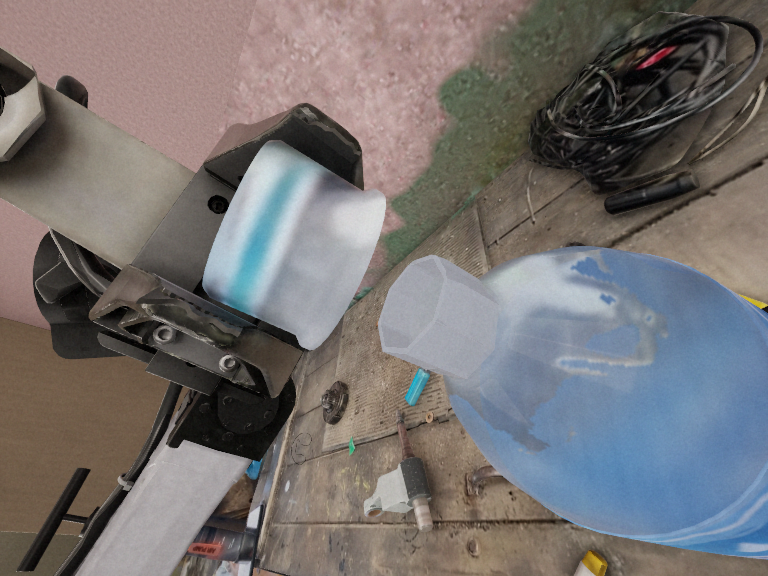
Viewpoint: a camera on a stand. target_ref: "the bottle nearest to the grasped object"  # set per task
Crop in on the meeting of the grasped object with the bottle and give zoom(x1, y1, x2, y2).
zoom(140, 180, 520, 560)
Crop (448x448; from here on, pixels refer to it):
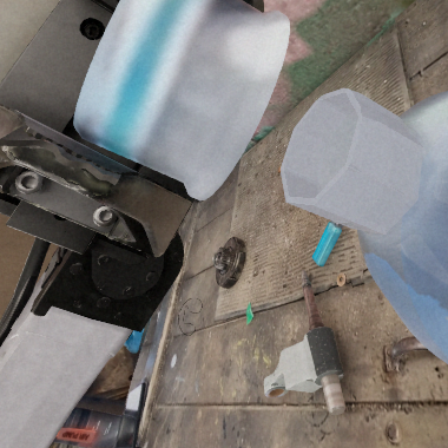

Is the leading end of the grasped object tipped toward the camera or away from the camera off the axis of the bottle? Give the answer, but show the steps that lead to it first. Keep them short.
If it were straight, the grasped object would be seen about 73° from end-on
It's seen about 78° from end-on
Its back end leans 78 - 73 = 5° away from the camera, so its leading end points toward the camera
=> Toward

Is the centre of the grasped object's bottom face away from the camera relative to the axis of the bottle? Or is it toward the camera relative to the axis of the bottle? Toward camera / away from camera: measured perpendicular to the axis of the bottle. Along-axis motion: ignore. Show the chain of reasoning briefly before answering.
Leading end at (237, 106), bottle at (315, 145)
Gap along the axis ≈ 21.9 mm
Pushed straight on, it lands at (333, 153)
Its miss has a component of 19.5 px toward the camera
Scale that way ≈ 2.56 px/mm
Offset = 19.5 / 2.56 = 7.6 mm
=> Toward

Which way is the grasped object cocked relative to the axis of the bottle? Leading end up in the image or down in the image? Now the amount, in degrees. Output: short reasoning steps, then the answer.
Leading end at (237, 106)
20 mm back along its center line: (120, 52)
If it were straight, that would be at (121, 49)
The difference has a component of 3.3 px down in the image
At about 6.59 px/mm, that's 3.3 / 6.59 = 0.5 mm
Its back end leans asin(0.5 / 20) = 1° that way, so its leading end points up in the image
=> Up, 1°

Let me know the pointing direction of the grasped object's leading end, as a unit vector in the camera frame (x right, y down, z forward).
[0.85, 0.39, 0.35]

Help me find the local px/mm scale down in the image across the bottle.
4.6

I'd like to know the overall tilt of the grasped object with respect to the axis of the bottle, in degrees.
5°
